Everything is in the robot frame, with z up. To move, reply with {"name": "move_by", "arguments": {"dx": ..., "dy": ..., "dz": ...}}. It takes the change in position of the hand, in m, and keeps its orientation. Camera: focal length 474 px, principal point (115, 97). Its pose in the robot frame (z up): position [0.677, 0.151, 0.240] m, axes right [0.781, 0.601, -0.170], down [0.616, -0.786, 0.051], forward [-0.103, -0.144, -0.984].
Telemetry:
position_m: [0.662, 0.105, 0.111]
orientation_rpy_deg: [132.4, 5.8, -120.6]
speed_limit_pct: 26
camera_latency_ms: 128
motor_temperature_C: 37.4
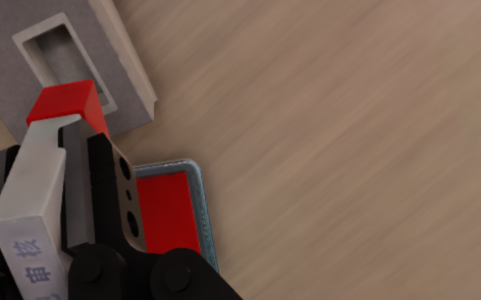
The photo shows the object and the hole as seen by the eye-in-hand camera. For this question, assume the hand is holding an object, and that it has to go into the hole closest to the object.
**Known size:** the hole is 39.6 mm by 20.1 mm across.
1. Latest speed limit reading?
26%

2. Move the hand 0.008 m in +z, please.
{"name": "move_by", "arguments": {"dx": 0.000, "dy": 0.000, "dz": 0.008}}
